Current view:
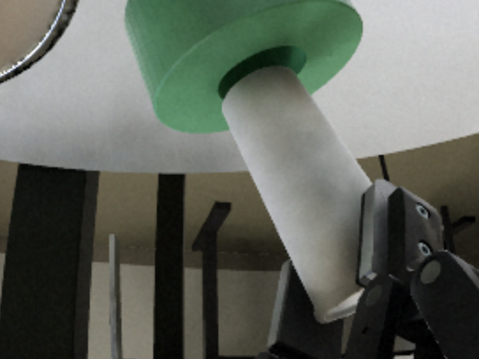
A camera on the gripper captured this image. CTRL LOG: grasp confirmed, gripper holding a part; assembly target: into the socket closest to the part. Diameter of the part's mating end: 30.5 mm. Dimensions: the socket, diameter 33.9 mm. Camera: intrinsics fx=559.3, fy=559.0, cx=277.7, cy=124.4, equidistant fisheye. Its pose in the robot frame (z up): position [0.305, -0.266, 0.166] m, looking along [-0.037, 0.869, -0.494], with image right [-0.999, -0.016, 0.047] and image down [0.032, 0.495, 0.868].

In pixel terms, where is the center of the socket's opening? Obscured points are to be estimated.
(262,75)
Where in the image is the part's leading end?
(259,93)
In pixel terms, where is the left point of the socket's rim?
(219,96)
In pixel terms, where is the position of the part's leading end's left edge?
(223,113)
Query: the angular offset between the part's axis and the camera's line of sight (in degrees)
58 degrees
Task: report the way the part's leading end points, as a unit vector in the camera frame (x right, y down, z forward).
[-0.44, -0.77, 0.47]
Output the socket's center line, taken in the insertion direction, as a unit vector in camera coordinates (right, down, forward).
[-0.40, -0.85, 0.35]
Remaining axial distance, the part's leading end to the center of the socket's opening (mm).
6.2 mm
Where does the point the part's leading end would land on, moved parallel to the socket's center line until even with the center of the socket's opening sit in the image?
(252,79)
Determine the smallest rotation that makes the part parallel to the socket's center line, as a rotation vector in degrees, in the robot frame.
[-8, 2, -3]
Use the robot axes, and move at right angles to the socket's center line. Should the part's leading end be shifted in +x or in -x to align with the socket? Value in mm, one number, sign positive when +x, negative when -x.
-3.6
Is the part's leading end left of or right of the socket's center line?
Left
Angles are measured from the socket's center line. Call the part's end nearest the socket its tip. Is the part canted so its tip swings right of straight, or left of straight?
Left
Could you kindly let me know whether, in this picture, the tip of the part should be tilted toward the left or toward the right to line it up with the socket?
The tip should be tilted toward the right.
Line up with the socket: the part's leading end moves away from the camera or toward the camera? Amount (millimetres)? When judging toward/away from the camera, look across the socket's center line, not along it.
Away, 0.7 mm
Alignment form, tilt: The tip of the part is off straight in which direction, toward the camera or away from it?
The tip is off straight by 8° away from the camera.
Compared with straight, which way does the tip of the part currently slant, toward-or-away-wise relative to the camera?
Away from the camera
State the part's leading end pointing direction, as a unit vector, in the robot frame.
[0.40, 0.04, -0.92]
